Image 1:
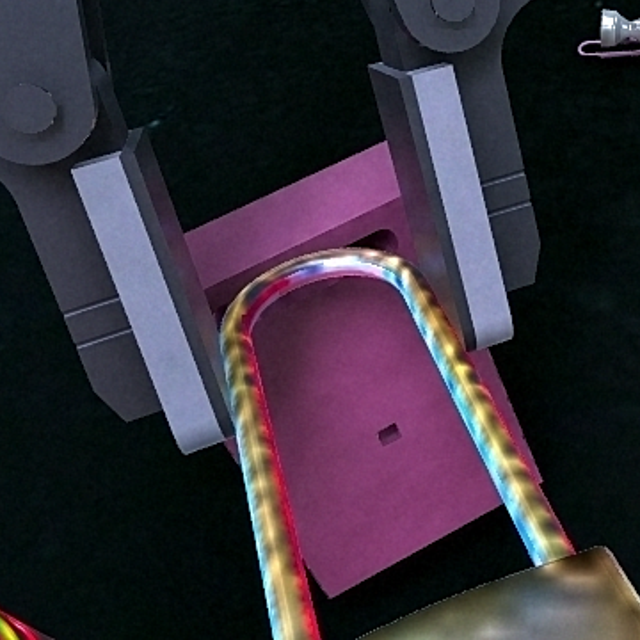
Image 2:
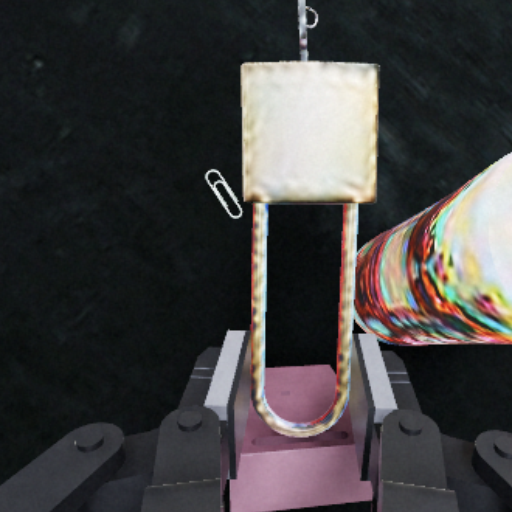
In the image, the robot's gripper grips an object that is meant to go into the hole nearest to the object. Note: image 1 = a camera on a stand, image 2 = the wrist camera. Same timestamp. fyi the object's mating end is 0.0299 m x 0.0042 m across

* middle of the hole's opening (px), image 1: (307, 280)
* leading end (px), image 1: (305, 261)
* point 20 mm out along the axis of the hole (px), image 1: (335, 349)
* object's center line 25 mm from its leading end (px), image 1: (345, 356)
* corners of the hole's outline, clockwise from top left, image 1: (207, 312), (391, 224), (402, 250), (223, 337)
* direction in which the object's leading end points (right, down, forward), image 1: [-0.39, -0.46, 0.80]
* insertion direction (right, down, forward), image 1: [-0.38, -0.43, 0.82]
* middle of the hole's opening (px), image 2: (300, 438)
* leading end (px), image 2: (299, 436)
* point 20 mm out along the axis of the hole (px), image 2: (301, 378)
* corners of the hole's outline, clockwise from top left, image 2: (250, 438), (346, 430), (350, 438), (251, 446)
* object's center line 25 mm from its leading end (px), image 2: (299, 357)
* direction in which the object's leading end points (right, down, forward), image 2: [0.00, 0.99, 0.14]
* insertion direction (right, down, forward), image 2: [-0.01, 0.98, 0.18]
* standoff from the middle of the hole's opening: 3 mm
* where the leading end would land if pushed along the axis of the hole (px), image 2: (299, 447)
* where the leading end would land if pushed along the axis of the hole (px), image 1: (301, 251)
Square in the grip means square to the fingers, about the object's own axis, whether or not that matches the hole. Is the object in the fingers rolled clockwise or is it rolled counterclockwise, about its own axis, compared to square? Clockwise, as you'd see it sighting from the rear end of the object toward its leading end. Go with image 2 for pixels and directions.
clockwise
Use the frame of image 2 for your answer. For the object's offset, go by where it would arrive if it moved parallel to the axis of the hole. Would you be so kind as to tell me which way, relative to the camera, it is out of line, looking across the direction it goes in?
Toward the camera
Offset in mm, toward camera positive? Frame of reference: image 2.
5 mm
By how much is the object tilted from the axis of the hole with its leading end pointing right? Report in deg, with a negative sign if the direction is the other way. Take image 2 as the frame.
0
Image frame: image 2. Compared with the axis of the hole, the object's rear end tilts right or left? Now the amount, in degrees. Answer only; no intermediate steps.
0°
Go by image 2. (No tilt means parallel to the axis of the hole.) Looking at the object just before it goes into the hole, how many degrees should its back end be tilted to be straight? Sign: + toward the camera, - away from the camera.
+2°
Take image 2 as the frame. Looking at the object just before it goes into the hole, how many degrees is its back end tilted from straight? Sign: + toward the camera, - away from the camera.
-2°
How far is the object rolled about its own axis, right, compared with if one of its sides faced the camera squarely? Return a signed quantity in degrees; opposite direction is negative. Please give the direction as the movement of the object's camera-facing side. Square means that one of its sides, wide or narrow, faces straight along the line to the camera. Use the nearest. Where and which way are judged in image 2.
-1
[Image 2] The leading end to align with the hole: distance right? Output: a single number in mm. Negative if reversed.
0
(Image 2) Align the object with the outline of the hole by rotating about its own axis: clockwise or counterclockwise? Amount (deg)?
10° counterclockwise
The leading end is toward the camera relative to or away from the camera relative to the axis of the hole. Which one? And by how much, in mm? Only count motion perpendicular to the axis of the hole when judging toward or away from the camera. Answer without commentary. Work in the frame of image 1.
5 mm toward
